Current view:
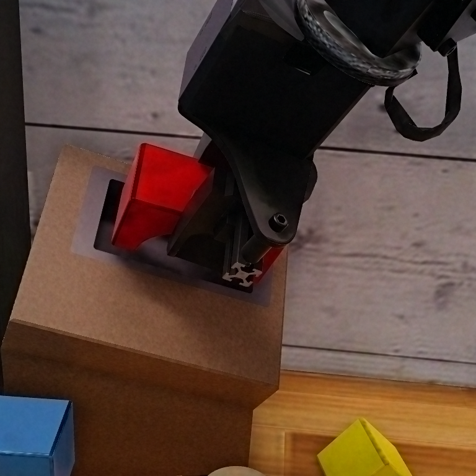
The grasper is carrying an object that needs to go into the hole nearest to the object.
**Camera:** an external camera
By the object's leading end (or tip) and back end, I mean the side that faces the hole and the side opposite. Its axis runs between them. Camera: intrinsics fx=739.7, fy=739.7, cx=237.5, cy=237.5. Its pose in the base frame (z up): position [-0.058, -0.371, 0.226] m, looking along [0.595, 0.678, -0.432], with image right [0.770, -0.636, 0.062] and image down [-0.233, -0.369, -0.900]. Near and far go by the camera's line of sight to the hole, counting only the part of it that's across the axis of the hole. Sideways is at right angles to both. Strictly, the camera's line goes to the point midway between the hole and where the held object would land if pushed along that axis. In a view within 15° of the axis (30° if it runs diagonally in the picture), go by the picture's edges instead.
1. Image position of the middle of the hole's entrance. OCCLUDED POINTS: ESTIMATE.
(180, 236)
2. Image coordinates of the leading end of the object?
(190, 235)
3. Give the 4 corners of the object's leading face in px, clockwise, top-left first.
(122, 187), (261, 227), (258, 284), (110, 245)
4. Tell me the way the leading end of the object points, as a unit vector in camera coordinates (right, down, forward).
[-0.36, 0.55, 0.75]
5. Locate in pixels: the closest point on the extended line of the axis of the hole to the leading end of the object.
(182, 232)
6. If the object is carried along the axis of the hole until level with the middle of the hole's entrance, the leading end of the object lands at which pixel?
(188, 239)
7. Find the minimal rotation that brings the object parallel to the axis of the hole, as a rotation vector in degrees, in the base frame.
[4, -1, 0]
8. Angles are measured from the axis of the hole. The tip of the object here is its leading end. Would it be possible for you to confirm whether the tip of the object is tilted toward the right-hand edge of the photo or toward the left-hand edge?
It is tilted toward the right-hand edge.
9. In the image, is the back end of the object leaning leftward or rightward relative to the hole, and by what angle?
Leftward, 2.4°
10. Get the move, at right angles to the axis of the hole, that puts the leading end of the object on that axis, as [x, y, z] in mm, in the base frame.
[-2.3, 1.9, 1.2]
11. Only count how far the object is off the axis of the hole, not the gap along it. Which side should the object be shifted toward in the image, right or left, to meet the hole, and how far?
Left, 3.1 mm
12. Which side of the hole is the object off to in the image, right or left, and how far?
Right, 3.1 mm
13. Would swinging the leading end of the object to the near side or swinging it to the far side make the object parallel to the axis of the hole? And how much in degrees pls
3.0° to the far side
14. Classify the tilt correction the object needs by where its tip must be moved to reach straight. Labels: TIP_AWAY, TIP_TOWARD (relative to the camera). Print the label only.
TIP_AWAY
